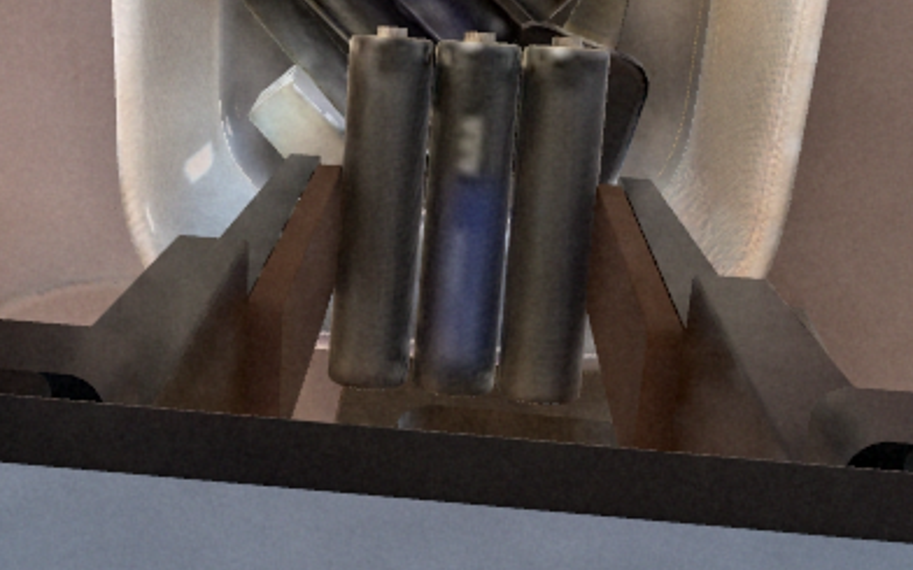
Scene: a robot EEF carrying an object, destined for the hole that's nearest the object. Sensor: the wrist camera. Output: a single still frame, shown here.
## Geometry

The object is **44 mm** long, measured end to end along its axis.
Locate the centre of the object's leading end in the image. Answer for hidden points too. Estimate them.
(452, 388)

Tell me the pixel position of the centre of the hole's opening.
(520, 434)

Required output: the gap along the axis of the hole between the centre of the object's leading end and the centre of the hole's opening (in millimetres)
11.4

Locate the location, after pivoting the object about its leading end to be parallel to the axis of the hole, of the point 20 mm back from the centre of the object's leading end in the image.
(464, 243)

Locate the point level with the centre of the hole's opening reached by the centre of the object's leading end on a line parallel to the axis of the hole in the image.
(446, 464)

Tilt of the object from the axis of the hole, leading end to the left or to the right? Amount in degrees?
1° right

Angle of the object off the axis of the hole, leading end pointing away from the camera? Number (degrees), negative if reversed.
-14

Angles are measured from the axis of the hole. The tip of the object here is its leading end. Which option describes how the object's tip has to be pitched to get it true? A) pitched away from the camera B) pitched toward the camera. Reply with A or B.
A

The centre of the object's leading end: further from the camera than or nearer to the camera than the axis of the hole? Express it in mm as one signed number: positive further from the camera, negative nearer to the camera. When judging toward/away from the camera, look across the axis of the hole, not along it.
-9.0

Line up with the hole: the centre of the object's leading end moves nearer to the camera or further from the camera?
Further

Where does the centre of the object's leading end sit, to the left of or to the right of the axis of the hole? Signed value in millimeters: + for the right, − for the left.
-9.3

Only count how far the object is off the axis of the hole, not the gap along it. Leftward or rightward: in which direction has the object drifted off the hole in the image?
Leftward
